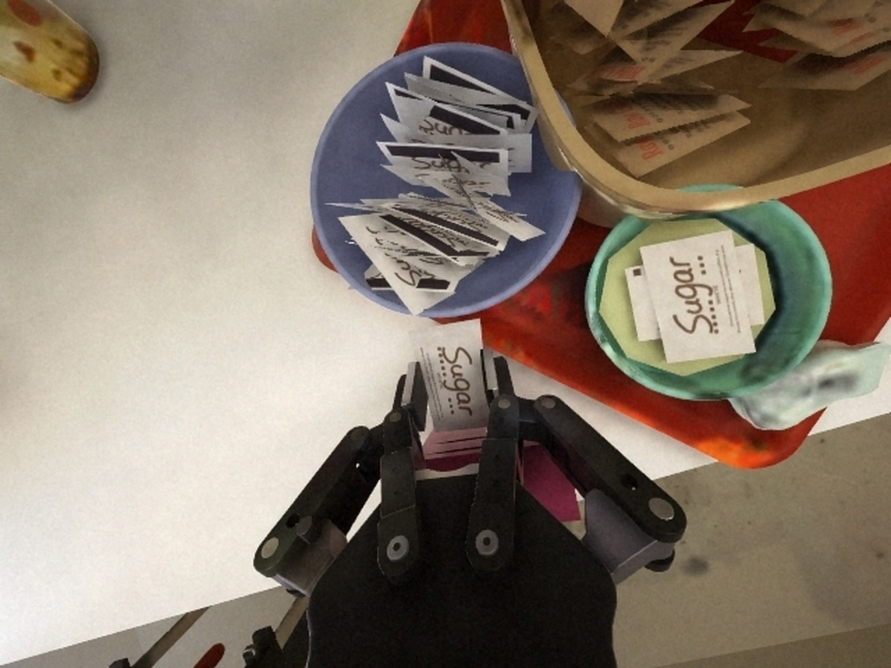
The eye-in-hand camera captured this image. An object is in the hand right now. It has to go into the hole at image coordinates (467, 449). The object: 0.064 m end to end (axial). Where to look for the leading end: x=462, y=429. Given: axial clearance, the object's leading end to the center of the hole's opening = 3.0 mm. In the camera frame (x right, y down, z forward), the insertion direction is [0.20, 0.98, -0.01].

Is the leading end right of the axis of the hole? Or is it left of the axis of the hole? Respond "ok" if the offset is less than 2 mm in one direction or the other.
ok

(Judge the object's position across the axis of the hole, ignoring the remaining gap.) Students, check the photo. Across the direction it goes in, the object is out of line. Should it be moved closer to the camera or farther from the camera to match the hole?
Closer

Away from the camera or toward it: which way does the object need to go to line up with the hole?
toward

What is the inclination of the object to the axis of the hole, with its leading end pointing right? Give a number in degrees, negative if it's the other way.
-1.1

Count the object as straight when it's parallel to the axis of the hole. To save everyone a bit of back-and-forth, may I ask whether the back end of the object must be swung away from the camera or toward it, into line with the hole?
Away

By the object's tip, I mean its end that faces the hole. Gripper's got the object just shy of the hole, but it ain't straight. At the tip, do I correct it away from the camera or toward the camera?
Toward

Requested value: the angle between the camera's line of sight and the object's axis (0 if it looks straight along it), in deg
65.3°

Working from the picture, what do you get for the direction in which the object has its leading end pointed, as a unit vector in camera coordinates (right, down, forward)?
[0.18, 0.98, 0.11]

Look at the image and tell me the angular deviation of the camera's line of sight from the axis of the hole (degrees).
68.8°

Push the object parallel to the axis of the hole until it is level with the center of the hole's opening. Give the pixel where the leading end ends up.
x=463, y=434
